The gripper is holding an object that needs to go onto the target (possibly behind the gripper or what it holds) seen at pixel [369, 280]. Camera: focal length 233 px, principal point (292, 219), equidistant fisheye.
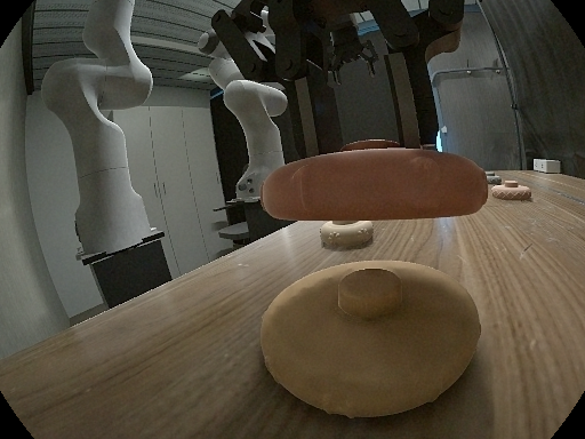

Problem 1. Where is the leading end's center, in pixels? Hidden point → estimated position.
(375, 214)

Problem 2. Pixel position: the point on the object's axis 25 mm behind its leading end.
(371, 151)

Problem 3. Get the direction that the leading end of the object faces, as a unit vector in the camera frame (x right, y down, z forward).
[0.04, 1.00, 0.05]

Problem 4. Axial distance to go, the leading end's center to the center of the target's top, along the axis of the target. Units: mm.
25.1 mm

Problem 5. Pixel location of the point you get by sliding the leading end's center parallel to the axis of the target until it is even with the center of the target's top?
(378, 272)

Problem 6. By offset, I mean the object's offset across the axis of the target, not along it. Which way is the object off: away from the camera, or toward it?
away

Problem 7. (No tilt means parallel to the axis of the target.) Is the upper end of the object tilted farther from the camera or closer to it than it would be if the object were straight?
farther

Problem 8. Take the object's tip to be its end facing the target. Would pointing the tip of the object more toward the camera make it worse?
Yes
